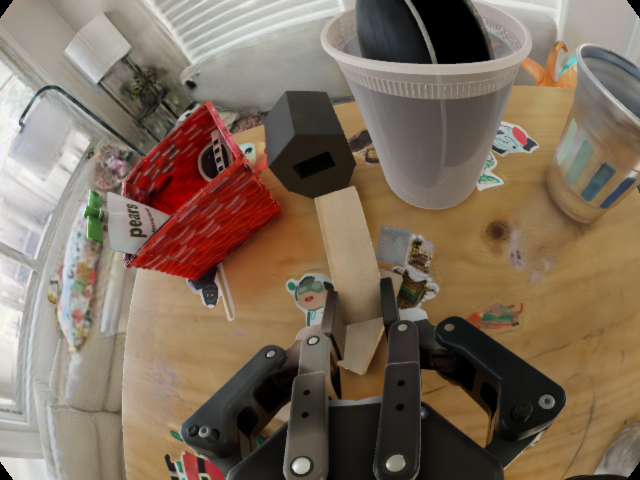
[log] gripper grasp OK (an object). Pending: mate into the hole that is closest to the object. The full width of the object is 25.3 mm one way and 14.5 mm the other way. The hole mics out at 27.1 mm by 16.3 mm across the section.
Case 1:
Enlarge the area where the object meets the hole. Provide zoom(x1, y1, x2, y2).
zoom(210, 20, 530, 340)
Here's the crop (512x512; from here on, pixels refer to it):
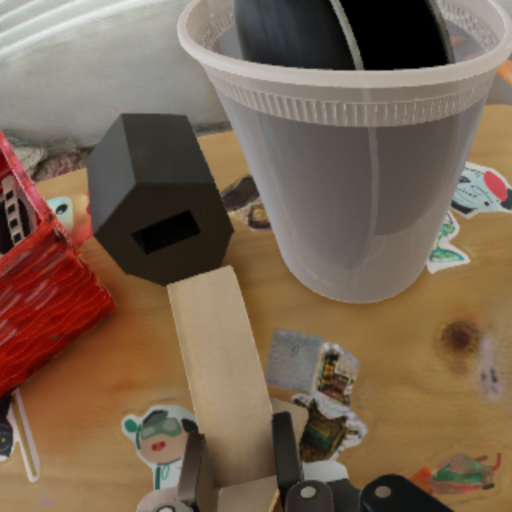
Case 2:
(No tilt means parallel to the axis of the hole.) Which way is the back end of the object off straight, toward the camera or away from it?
Away from the camera, by 12°.
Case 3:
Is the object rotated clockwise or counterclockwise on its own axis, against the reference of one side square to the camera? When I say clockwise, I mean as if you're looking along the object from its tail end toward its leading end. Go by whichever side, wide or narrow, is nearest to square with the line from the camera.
counterclockwise
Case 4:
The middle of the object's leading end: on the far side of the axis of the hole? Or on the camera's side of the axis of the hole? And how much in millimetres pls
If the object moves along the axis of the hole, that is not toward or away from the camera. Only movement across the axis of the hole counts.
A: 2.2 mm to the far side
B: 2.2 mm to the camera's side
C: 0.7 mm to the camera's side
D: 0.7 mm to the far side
B
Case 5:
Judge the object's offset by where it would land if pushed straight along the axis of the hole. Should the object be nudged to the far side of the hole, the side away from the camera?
Yes
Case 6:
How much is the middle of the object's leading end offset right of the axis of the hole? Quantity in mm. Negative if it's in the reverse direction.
+9.0
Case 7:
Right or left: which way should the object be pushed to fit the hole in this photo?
It should be pushed to the left.
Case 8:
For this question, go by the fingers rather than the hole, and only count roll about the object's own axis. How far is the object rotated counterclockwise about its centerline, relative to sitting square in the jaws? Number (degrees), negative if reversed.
+1
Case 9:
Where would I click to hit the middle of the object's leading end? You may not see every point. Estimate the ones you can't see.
[202, 281]
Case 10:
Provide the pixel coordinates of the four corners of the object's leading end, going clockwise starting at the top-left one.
[166, 284], [230, 264], [237, 278], [177, 297]
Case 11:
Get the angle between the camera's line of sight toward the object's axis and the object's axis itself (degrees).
66°
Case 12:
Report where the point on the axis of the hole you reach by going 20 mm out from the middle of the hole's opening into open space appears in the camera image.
[175, 267]
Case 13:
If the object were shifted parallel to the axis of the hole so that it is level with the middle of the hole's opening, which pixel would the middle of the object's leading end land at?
[185, 224]
